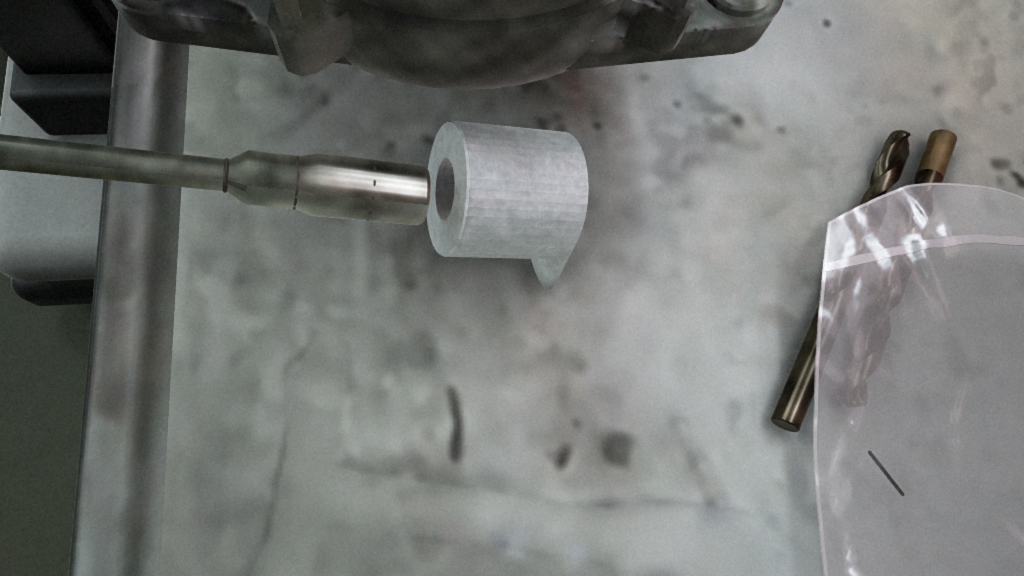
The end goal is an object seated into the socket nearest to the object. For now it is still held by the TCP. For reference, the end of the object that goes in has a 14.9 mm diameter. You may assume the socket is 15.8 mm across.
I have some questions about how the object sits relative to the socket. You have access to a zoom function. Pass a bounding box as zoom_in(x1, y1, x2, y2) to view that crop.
zoom_in(140, 10, 500, 370)
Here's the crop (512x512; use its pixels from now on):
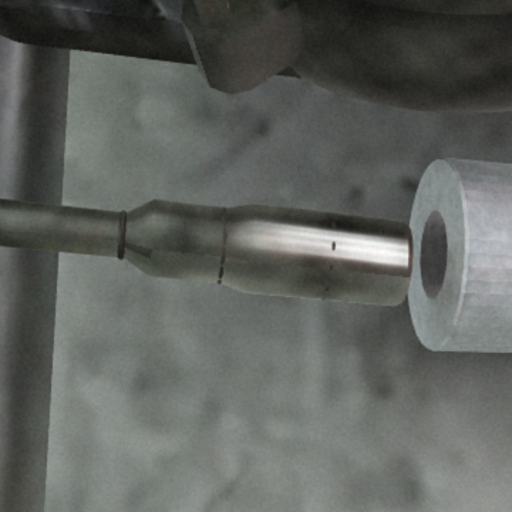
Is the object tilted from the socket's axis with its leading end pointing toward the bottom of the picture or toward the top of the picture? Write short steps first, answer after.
Leading end at (403, 264)
50 mm back along its center line: (91, 231)
If it were straight, that would be at (90, 246)
The difference has a component of 14.5 px toward the top of the picture
At about 6.49 px/mm, that's 14.5 / 6.49 = 2.2 mm
Its tail end leans asin(2.2 / 50) = 3° that way, so its leading end points toward the bottom of the picture
Answer: down
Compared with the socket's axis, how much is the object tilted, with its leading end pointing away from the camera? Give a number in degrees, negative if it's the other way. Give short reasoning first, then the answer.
If it were straight, the object would be seen about 74° from end-on
It's seen about 77° from end-on
Its tail end leans 77 - 74 = 3° further from the camera, so its leading end points nearer to the camera
Answer: -3
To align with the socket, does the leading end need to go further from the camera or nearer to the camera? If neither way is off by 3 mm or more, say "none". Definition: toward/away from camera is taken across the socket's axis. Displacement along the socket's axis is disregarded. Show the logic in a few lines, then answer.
Leading end at (403, 264), socket at (433, 255)
Gap along the axis ≈ 6.7 mm
Pushed straight in, it lands at (440, 266)
Its miss has a component of 7.6 px nearer to the camera
Scale that way ≈ 1.74 px/mm
Offset = 7.6 / 1.74 = 4.4 mm
Answer: further
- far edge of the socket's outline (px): (420, 254)
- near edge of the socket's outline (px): (447, 255)
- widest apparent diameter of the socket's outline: 89 px
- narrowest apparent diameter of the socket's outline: 27 px
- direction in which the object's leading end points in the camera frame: [0.93, 0.06, 0.35]
